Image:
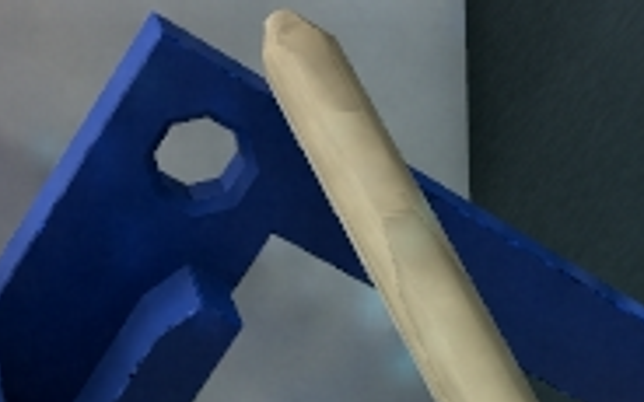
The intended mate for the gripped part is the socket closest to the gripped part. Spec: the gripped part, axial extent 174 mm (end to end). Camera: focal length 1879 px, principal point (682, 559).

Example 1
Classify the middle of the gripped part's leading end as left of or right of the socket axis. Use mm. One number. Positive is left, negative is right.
-14.8
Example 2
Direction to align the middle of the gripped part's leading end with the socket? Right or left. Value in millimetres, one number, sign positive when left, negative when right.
14.8
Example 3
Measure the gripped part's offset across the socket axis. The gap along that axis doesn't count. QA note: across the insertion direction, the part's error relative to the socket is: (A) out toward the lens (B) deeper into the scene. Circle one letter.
A
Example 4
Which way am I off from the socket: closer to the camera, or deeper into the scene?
Closer to the camera.
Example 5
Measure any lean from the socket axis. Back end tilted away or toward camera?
away
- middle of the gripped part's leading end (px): (280, 20)
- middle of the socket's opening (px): (201, 163)
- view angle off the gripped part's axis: 46.9°
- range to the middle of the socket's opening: 22.5 cm
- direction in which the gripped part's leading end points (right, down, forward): [-0.45, -0.80, 0.40]
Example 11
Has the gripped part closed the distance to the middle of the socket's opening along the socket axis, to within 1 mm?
no
